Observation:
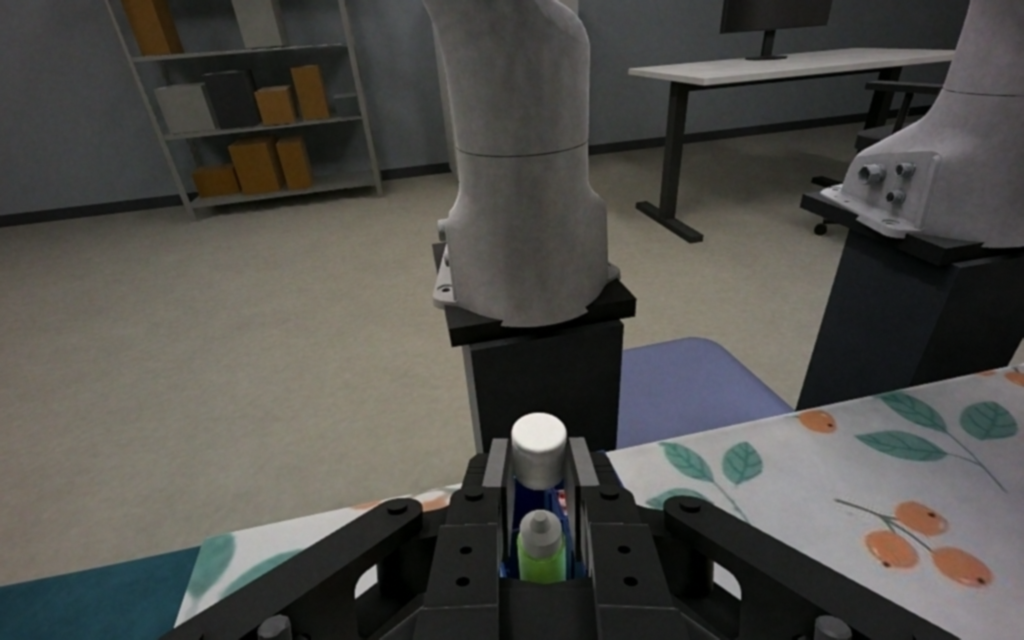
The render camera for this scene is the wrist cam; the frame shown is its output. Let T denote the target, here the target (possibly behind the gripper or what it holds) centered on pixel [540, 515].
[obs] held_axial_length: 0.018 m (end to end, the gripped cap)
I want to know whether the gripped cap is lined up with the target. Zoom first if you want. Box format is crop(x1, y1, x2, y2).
crop(460, 420, 600, 560)
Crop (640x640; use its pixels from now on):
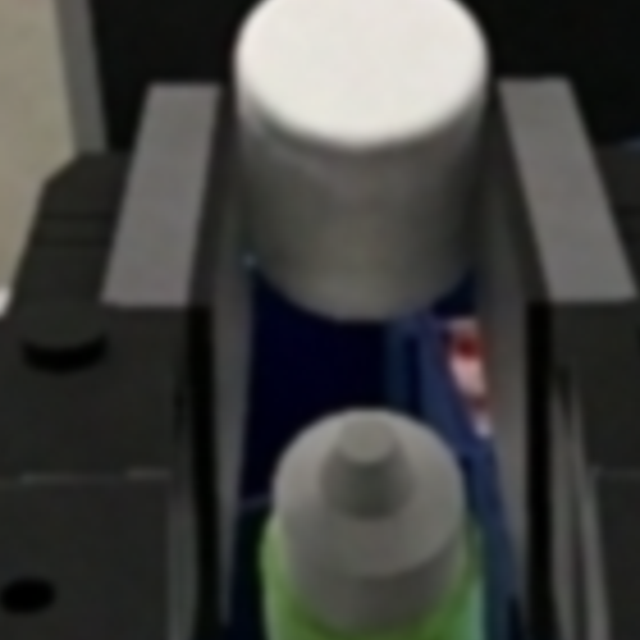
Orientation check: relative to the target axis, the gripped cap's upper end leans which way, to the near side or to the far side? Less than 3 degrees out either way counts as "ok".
ok
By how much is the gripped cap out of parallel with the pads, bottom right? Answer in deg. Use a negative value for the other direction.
0
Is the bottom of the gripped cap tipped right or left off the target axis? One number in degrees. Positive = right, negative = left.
-2
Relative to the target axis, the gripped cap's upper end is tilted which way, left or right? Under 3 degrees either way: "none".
none
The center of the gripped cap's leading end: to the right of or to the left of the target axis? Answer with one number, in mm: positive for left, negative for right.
-0.5
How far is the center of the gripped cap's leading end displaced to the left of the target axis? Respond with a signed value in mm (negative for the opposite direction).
-0.5
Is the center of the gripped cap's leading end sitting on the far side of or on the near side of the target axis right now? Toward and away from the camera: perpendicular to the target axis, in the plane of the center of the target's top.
far side
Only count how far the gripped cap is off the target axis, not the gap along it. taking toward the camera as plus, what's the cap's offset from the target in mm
-3.6 mm
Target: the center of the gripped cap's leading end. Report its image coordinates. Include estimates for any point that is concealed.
(362,225)
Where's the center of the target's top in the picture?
(366,438)
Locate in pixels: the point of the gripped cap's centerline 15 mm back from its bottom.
(361,81)
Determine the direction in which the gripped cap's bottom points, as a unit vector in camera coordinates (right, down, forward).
[0.04, 0.85, 0.52]
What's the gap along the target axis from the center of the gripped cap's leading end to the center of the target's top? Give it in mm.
19.5 mm
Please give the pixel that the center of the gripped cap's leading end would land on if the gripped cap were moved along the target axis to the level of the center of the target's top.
(370,399)
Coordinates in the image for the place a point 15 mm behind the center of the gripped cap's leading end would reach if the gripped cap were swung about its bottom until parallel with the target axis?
(355,78)
